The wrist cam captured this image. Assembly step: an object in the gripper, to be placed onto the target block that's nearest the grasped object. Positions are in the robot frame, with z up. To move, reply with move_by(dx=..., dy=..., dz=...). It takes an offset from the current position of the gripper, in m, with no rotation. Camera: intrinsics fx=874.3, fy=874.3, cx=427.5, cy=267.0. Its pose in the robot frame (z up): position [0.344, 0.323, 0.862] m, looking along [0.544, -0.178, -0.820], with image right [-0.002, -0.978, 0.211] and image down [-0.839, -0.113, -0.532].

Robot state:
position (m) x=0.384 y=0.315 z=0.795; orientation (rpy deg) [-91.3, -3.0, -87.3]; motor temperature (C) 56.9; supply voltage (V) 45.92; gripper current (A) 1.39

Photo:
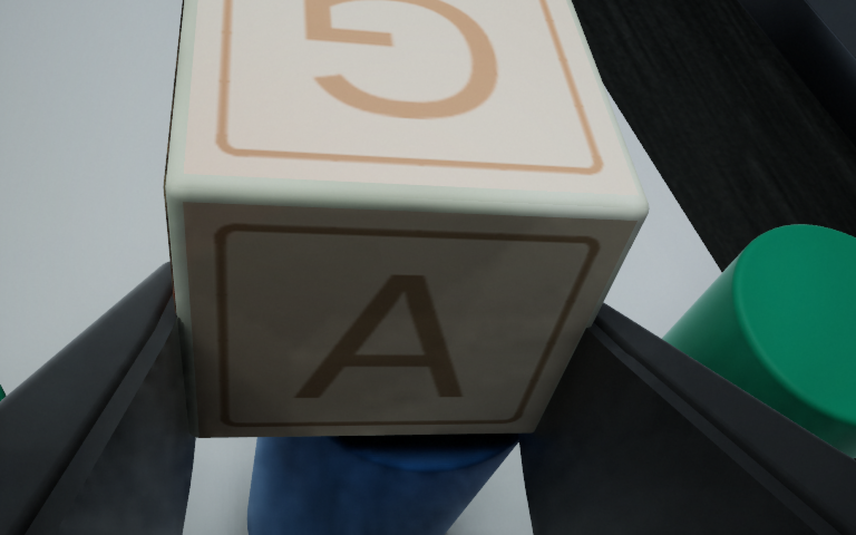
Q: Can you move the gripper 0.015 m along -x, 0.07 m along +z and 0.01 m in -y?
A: move_by(dx=-0.015, dy=-0.010, dz=0.070)

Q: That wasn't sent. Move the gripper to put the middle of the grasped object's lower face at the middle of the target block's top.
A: move_by(dx=0.001, dy=-0.006, dz=-0.004)
